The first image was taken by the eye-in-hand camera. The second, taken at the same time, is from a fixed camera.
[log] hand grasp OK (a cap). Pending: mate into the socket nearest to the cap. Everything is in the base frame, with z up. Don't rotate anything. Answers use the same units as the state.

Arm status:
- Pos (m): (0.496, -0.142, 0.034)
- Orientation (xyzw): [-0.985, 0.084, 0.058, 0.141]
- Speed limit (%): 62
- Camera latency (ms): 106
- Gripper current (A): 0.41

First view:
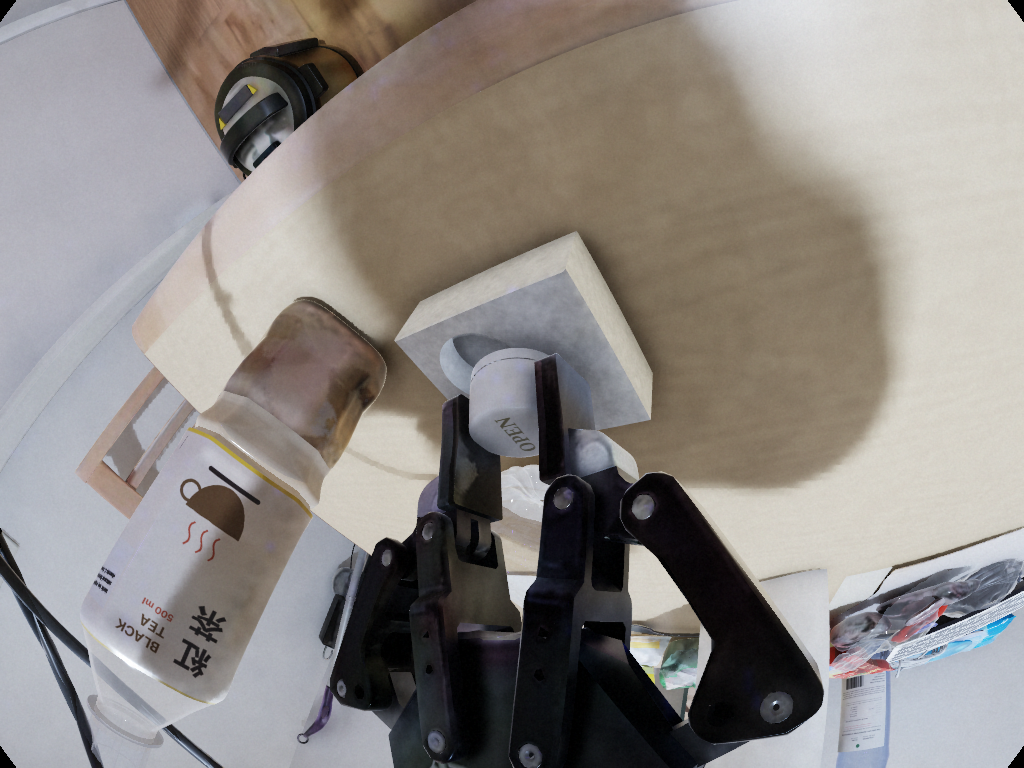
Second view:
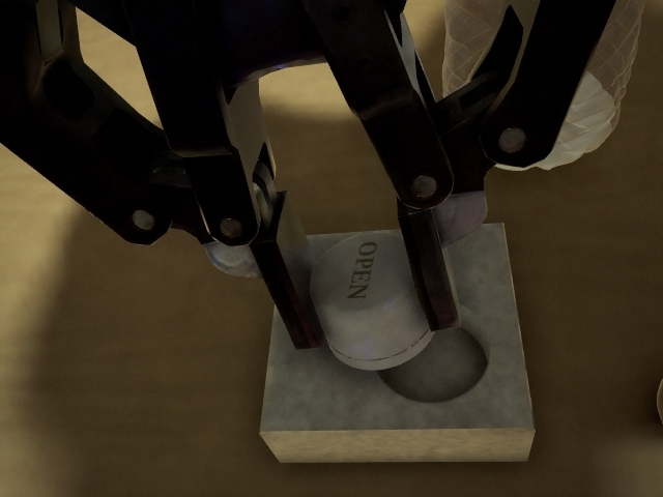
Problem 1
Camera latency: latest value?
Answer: 106 ms

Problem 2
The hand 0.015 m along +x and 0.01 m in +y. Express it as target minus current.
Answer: (0.015, 0.010, 0.000)

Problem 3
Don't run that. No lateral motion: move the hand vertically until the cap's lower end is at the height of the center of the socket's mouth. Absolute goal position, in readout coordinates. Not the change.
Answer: (0.496, -0.142, 0.030)
